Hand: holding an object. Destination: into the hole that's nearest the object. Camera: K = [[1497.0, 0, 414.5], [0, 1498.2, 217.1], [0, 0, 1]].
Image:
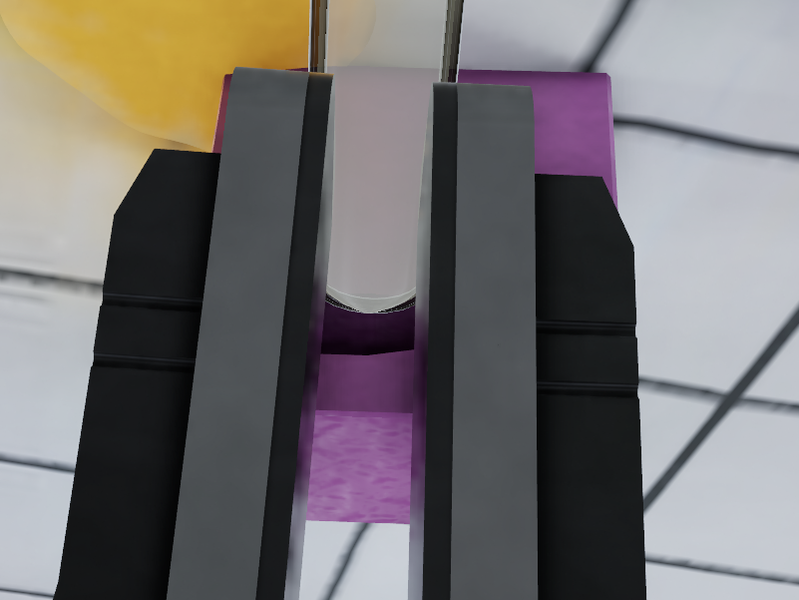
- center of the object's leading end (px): [367, 311]
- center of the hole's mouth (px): [345, 323]
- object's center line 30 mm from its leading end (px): [383, 67]
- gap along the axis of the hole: 2.5 mm
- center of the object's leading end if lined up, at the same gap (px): [344, 307]
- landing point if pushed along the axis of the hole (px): [368, 327]

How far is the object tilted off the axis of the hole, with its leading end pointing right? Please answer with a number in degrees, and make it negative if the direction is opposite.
-4

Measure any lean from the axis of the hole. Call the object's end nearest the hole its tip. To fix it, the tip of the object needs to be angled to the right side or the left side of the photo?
It needs to be angled to the right side.

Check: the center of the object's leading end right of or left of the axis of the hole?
right

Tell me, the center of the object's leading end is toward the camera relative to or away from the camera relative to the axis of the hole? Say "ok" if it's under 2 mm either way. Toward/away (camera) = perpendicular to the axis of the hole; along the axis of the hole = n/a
ok
